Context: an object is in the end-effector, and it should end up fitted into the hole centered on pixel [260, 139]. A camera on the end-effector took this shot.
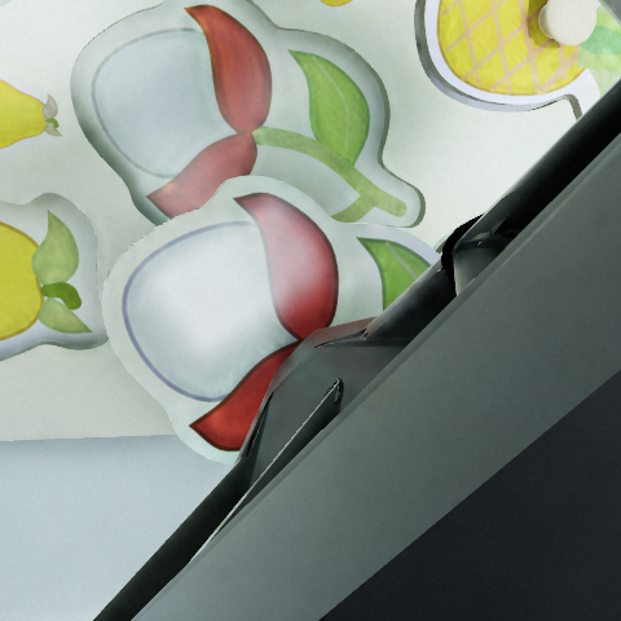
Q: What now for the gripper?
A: Tilt the object's rear end 5° down in the image, pivoting on its leading end. Shift the object 1.5 mm left and 37.7 mm up in the image. Then slide it straight in.
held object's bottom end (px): (317, 347)
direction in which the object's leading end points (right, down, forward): [-0.36, -0.09, 0.93]

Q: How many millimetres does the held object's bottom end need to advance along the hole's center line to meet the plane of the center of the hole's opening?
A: Can't tell exactly from nearly end-on: about 30 to 50 mm. A look from the side would help.
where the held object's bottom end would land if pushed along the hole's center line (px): (271, 313)
